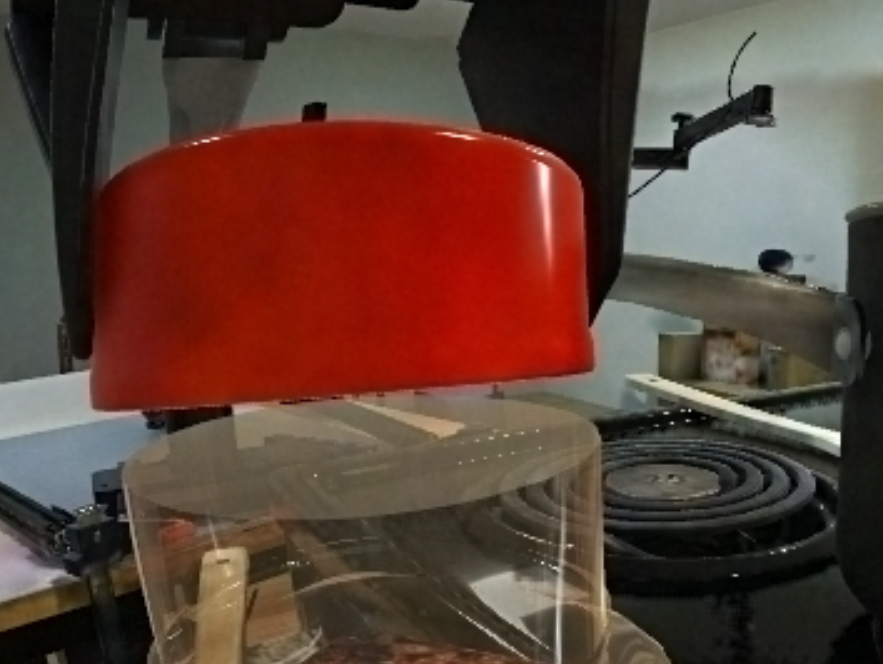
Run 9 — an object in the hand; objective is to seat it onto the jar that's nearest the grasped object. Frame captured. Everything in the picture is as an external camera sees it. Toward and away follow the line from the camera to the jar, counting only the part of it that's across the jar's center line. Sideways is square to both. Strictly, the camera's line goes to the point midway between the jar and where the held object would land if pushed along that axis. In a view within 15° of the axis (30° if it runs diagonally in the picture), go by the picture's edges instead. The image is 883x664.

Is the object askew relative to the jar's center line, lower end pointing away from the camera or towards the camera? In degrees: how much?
7.7 degrees towards

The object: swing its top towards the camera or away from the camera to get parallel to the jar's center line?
towards

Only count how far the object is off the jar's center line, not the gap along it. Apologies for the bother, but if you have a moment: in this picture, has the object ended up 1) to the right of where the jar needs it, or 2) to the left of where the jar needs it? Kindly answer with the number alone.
2

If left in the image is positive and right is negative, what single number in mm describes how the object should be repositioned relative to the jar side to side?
-1 mm

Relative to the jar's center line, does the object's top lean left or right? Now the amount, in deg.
1.4 degrees left

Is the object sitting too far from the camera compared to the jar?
Yes
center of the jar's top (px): x=359, y=436
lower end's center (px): x=343, y=388
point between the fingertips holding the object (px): x=369, y=303
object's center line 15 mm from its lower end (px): x=338, y=252
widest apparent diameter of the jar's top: 483 px
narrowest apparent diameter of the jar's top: 118 px
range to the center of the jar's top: 8.2 cm
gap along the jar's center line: 4 mm
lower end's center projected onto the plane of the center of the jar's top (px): x=345, y=424
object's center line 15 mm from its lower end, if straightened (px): x=341, y=251
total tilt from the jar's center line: 7.8 degrees
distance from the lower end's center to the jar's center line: 7 mm
